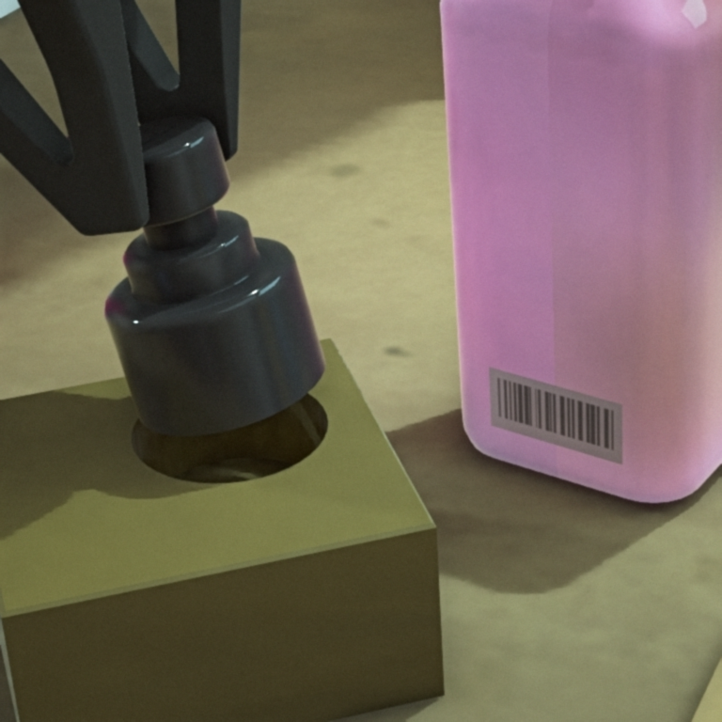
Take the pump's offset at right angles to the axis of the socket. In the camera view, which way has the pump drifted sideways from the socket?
To the right
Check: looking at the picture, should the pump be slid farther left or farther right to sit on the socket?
Farther left
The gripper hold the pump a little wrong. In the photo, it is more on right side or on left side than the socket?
Right side
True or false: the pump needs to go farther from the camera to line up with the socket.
False
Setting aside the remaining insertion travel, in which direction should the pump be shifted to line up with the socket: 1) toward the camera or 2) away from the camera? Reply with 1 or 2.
1
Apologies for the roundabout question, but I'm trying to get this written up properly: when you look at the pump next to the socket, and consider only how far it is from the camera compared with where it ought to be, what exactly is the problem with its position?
It's too far from the camera
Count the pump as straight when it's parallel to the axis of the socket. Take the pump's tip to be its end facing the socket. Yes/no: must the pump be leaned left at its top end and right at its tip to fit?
no
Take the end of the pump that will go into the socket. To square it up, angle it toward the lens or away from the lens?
Away from the lens
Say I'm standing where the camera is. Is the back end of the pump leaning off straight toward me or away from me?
Away
